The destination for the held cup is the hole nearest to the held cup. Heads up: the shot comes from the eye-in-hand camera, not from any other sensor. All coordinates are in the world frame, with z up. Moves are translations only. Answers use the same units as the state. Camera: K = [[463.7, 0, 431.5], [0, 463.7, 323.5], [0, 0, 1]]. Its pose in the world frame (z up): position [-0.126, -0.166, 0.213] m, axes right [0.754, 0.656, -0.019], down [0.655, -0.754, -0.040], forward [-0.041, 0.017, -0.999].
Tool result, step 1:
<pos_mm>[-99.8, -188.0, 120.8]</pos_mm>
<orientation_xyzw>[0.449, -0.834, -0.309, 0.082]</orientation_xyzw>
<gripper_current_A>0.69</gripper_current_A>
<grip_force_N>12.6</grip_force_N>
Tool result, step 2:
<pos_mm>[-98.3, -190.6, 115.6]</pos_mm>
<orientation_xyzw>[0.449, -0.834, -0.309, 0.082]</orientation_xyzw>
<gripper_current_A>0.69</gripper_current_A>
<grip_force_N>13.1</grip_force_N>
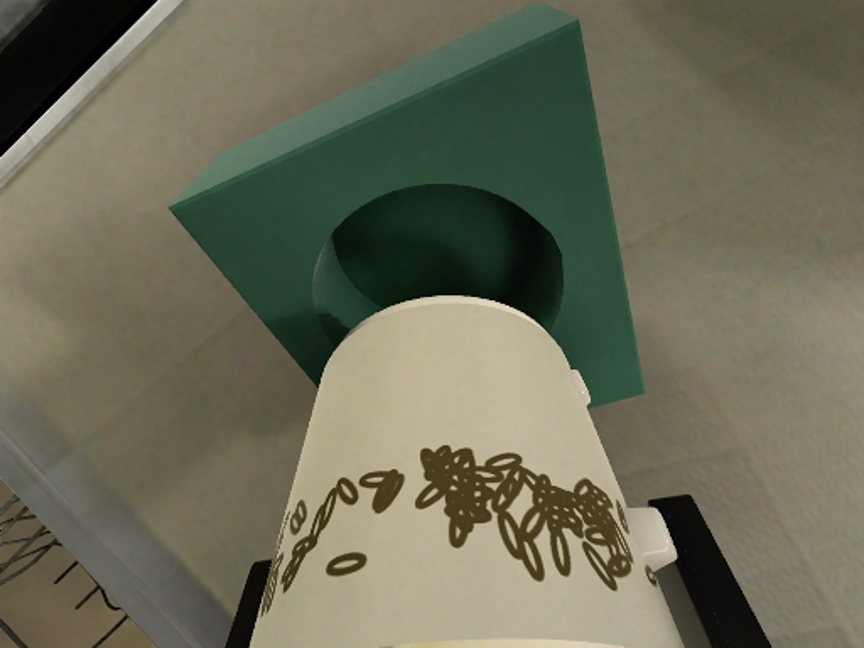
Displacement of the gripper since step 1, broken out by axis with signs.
[1.5, -2.6, -5.2]
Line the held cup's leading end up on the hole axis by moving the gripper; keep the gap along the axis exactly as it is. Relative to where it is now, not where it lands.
[-7.4, 7.2, 9.1]
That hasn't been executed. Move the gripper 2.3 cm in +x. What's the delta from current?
[23.0, 0.0, 0.0]
